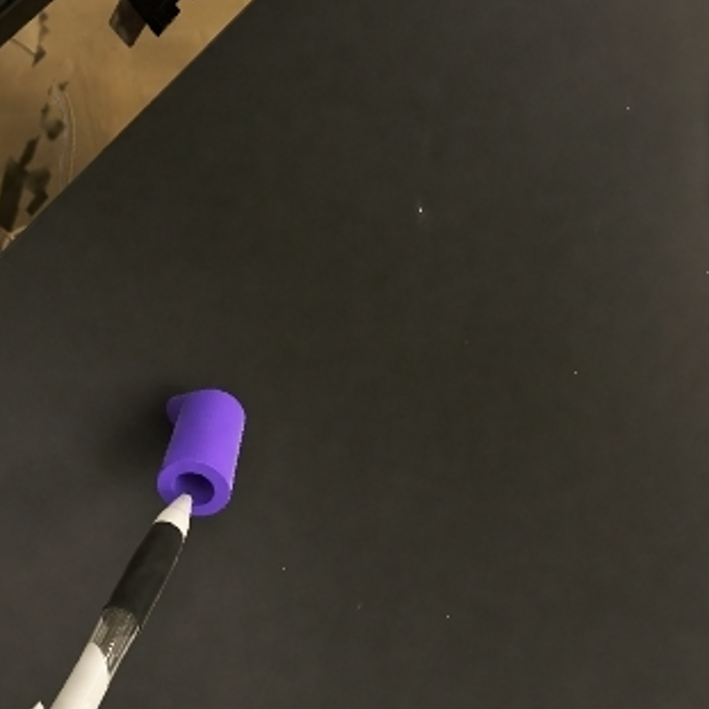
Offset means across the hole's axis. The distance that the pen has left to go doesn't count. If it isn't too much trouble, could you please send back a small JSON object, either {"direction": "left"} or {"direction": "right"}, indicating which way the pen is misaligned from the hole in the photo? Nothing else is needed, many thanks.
{"direction": "left"}
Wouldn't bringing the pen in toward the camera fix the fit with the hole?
Yes
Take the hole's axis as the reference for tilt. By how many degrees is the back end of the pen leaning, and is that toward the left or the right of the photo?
8°, toward the left.
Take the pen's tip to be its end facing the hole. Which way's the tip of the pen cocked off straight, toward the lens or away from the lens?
Away
